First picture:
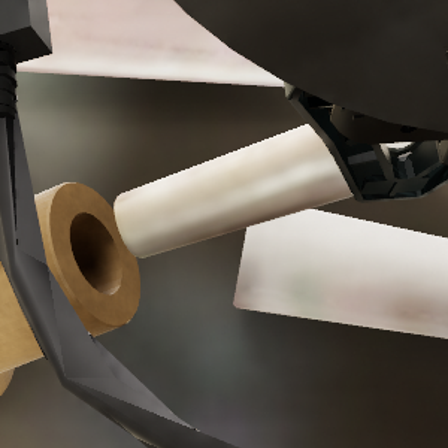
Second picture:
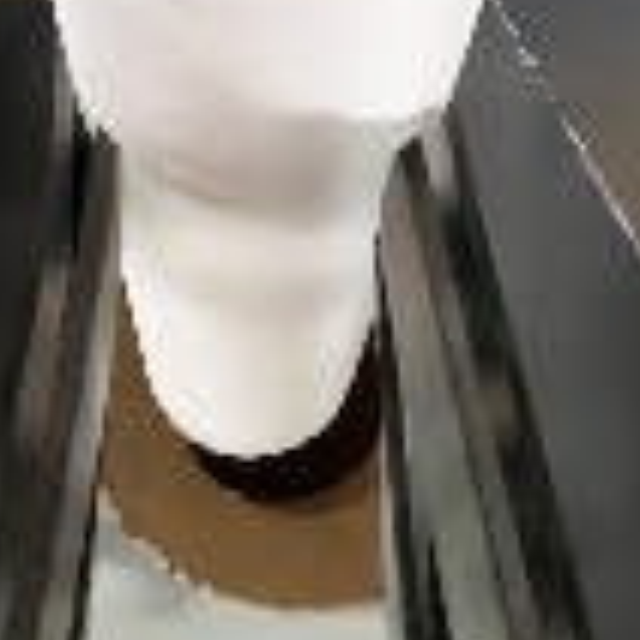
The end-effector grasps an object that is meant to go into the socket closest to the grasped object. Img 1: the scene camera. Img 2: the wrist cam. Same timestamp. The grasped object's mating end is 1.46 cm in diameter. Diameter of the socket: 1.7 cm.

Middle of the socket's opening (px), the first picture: (96, 253)
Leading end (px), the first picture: (127, 227)
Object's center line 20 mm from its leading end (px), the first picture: (221, 196)
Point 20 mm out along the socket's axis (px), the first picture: (181, 219)
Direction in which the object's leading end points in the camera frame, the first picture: [-0.94, 0.31, 0.17]
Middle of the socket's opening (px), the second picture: (302, 387)
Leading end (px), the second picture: (251, 359)
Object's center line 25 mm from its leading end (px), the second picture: (254, 266)
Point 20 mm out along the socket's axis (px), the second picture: (327, 389)
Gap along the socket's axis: 6.6 mm
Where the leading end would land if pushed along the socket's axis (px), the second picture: (245, 359)
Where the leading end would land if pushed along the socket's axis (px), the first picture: (99, 238)

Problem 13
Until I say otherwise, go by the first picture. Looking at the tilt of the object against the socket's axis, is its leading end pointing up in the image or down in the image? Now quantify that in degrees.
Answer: 4° up

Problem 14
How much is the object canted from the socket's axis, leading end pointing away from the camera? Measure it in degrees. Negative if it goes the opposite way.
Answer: -12

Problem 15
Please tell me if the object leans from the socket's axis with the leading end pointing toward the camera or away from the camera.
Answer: Toward

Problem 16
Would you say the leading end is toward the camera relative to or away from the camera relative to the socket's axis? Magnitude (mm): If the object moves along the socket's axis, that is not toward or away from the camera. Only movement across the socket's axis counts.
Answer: 3.5 mm away

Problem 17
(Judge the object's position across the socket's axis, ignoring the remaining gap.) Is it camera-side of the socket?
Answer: No.
